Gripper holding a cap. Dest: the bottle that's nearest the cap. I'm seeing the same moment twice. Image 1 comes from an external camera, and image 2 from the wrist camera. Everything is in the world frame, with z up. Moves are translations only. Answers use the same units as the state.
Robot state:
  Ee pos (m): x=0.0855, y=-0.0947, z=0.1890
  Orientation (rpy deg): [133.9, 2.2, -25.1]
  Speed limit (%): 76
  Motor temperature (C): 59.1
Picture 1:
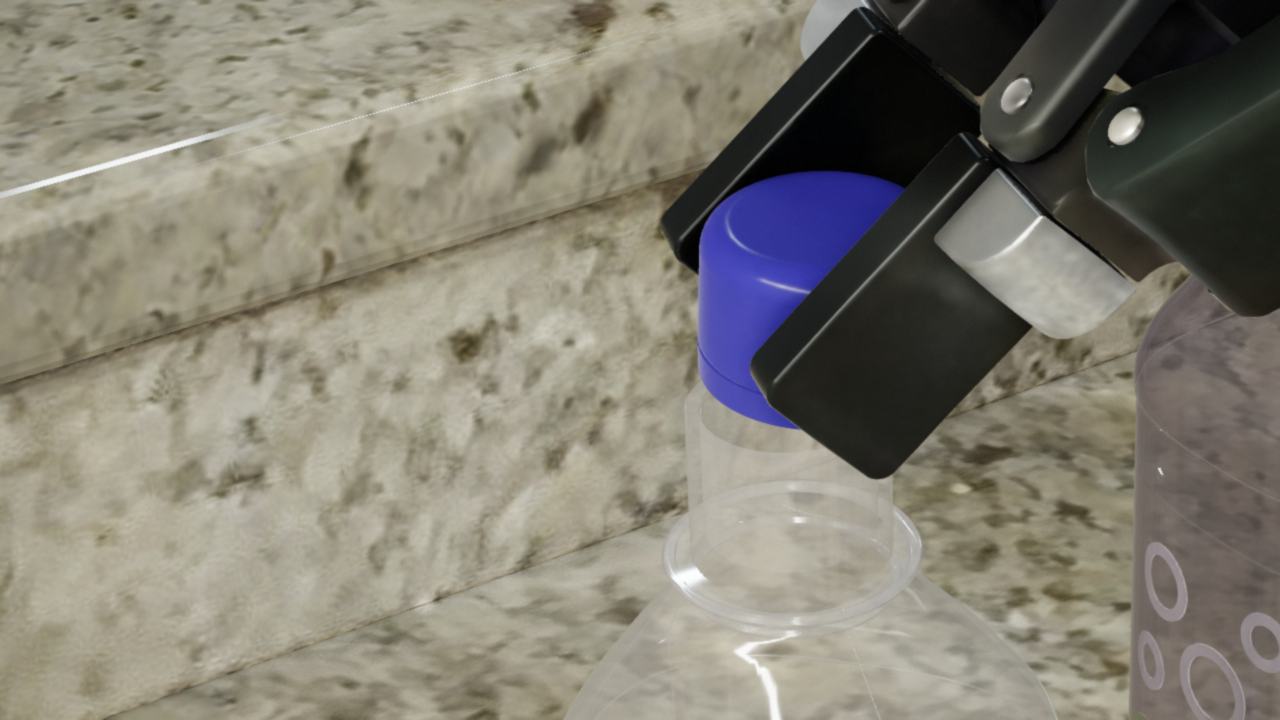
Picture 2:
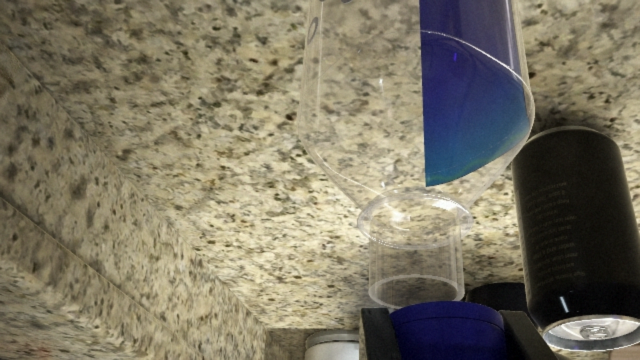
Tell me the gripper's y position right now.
-0.0947 m
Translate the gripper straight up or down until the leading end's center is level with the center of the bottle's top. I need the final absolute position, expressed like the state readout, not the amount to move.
x=0.0855, y=-0.0947, z=0.1805
